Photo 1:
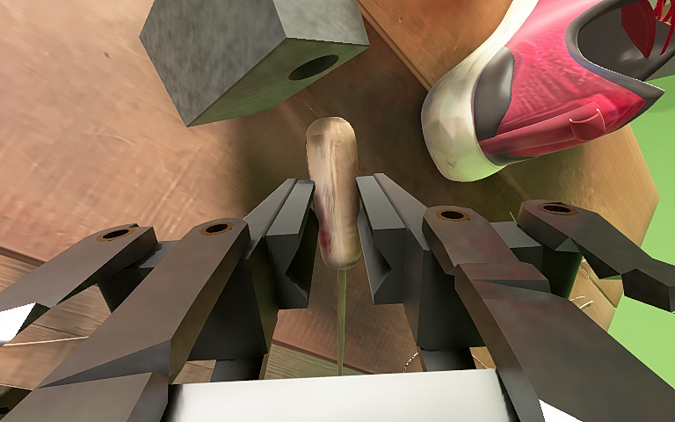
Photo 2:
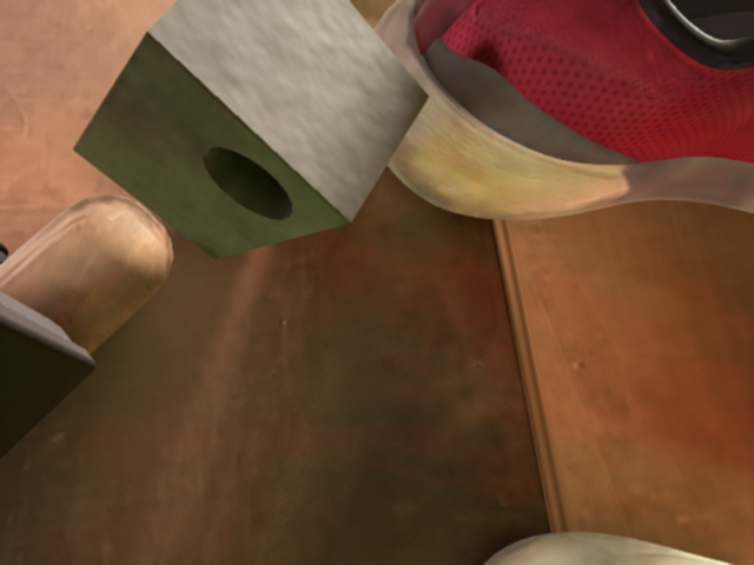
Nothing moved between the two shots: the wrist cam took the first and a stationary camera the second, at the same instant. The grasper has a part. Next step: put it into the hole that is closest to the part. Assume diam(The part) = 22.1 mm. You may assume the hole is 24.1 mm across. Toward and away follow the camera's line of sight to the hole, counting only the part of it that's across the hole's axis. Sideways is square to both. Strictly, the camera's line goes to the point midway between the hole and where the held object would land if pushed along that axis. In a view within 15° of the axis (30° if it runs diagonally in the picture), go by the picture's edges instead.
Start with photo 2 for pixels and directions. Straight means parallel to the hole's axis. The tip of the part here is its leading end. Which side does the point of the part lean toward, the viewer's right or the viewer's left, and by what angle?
The viewer's right, 9°
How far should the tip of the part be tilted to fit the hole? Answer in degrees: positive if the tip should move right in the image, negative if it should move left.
-9°
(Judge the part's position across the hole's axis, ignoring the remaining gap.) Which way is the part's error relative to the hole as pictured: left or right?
Left
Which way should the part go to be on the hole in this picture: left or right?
right
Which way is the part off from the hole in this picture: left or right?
left
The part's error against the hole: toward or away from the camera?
Toward
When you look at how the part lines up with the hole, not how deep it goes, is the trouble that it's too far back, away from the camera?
No
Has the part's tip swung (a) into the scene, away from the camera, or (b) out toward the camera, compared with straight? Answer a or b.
b
